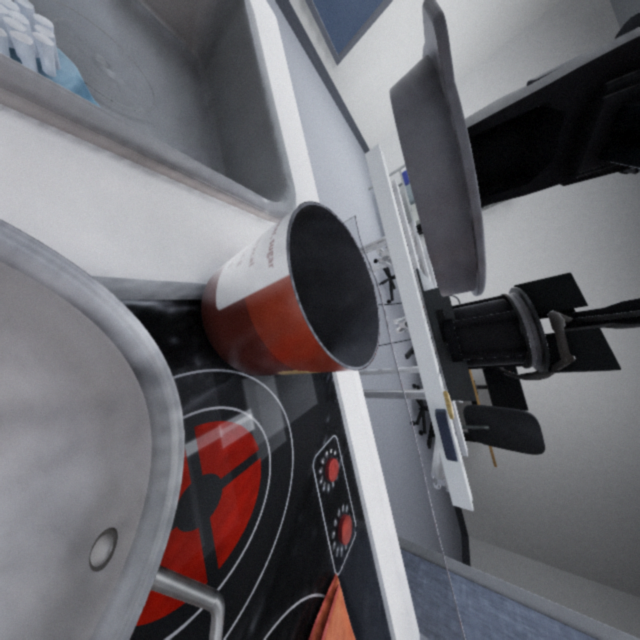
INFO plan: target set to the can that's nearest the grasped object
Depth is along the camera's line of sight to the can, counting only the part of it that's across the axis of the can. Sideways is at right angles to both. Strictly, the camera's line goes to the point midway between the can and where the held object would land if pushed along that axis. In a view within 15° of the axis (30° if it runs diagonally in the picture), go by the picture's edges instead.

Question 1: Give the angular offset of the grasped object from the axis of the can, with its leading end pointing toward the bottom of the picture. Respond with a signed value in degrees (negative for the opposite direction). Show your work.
Leading end at x=418, y=209
10 mm back along its center line: x=454, y=192
If it were straight, that would be at x=454, y=191
The difference has a component of 0.7 px toward the bottom of the picture
At about 3.44 px/mm, that's 0.7 / 3.44 = 0.2 mm
Its tail end leans asin(0.2 / 10) = 1° that way, so its leading end points toward the top of the picture
Answer: -1

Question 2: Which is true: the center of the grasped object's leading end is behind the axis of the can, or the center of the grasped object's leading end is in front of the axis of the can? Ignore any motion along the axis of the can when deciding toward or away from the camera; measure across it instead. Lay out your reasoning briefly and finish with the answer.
Leading end at x=418, y=209, can at x=347, y=285
Gap along the axis ≈ 29.3 mm
Pushed straight in, it lands at x=344, y=246
Its miss has a component of 10.8 px away from the viewer
Scale that way ≈ 0.96 px/mm
Offset = 10.8 / 0.96 = 11.3 mm
Answer: behind

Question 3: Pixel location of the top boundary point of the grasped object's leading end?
x=392, y=105

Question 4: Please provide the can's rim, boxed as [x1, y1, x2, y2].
[290, 205, 378, 366]

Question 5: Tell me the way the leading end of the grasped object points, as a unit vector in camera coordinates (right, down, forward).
[-0.80, 0.20, 0.57]

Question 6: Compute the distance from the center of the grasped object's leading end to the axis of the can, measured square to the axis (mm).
18.8
